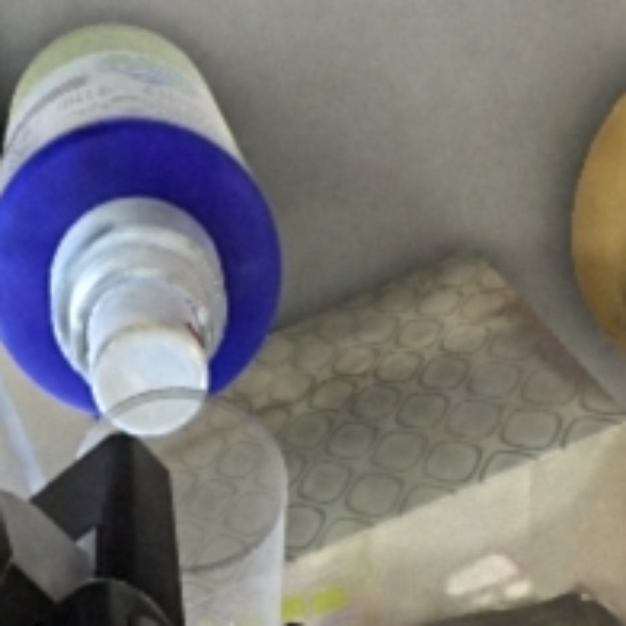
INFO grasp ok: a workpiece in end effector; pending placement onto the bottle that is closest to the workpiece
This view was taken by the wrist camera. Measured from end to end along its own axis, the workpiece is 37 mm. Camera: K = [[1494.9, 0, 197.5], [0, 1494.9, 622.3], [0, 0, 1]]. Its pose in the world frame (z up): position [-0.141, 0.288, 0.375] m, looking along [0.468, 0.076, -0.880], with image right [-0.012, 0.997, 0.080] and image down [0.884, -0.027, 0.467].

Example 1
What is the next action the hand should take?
Swing the workpiece's rear end 8° right and 6° toward the camera, pivoting on its leading end. Move the workpiece 3.7 mm away from the camera. Then slide it straight on.

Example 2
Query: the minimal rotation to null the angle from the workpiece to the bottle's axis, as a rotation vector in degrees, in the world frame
[-7, -7, 0]
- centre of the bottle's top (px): x=150, y=382
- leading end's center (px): x=180, y=484
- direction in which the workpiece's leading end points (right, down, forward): [0.05, -0.57, 0.82]
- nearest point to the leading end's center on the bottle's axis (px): x=172, y=517
